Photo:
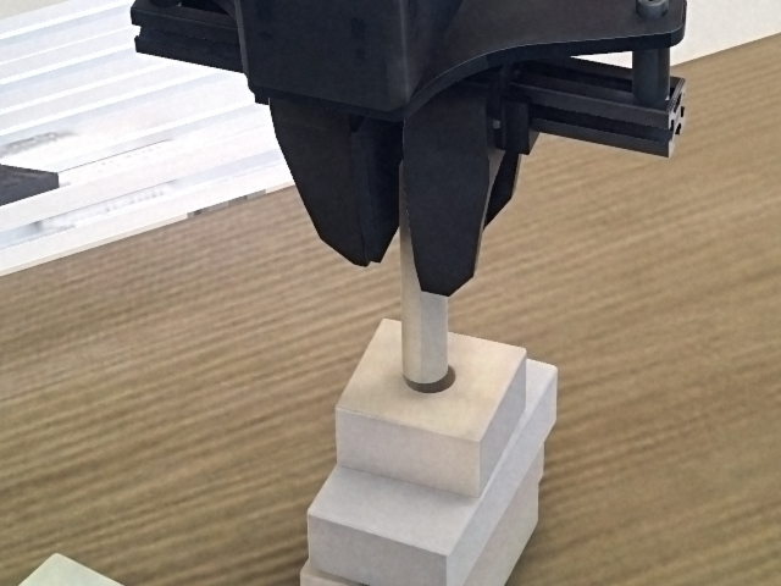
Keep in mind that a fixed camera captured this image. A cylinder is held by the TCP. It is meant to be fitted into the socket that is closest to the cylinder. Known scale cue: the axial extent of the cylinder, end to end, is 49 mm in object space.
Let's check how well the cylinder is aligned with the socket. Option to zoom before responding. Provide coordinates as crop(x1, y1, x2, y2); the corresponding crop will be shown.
crop(310, 260, 490, 440)
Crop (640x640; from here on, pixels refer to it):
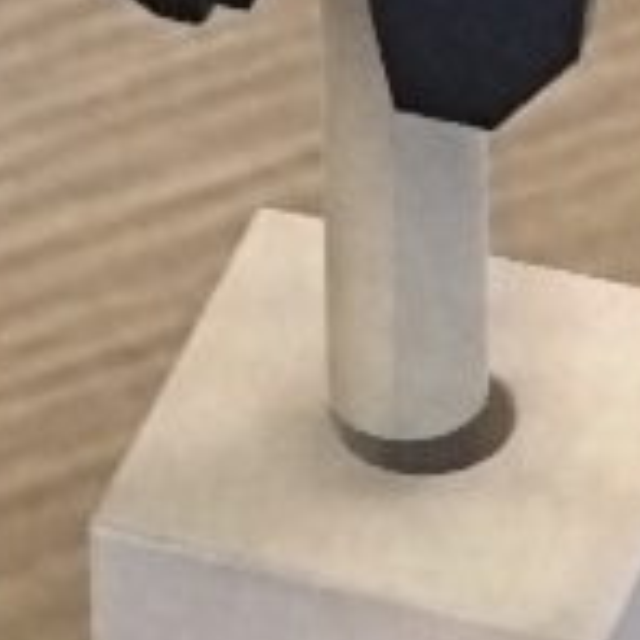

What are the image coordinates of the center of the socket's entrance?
(424, 413)

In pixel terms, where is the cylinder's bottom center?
(407, 389)

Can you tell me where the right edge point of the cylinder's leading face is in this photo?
(488, 388)

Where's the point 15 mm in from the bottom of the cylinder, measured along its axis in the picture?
(404, 171)

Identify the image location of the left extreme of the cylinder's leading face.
(326, 390)

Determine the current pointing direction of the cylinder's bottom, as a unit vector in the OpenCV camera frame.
[0.02, 0.79, 0.62]

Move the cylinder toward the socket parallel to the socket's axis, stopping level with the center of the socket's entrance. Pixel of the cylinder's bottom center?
(408, 429)

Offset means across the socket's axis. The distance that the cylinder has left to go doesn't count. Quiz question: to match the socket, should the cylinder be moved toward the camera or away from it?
Away from it

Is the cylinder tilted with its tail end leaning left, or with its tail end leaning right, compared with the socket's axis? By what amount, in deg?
0°
